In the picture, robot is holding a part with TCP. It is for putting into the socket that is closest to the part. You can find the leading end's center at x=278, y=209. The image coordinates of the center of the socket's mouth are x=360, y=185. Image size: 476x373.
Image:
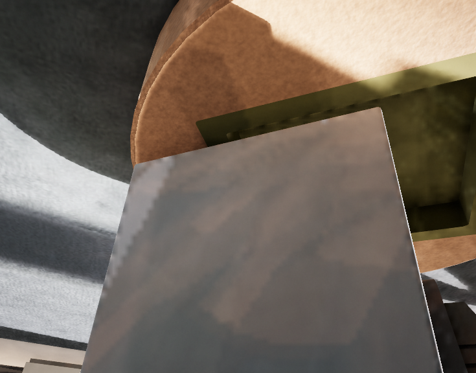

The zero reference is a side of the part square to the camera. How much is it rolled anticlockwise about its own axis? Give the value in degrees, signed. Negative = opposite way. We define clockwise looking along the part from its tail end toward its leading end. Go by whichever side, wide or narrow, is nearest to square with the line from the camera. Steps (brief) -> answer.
Across its leading end, its midline runs from x=184, y=225 to x=388, y=190
Square to the camera, that would run from x=176, y=212 to x=387, y=206
So it's rolled about 14° anticlockwise
Final answer: 14
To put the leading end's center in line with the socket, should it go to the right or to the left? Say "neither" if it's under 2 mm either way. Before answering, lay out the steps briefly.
Leading end at x=278, y=209, socket at x=360, y=185
Gap along the axis ≈ 11.8 mm
Pushed straight in, it lands at x=277, y=182
Its miss has a component of 82.4 px to the left
Scale that way ≈ 2.94 px/mm
Offset = 82.4 / 2.94 = 28.0 mm
Final answer: right
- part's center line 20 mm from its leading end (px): x=280, y=264
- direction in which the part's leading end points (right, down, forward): [0.05, -0.78, 0.63]
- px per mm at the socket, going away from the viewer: 1.8
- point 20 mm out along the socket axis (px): x=370, y=234
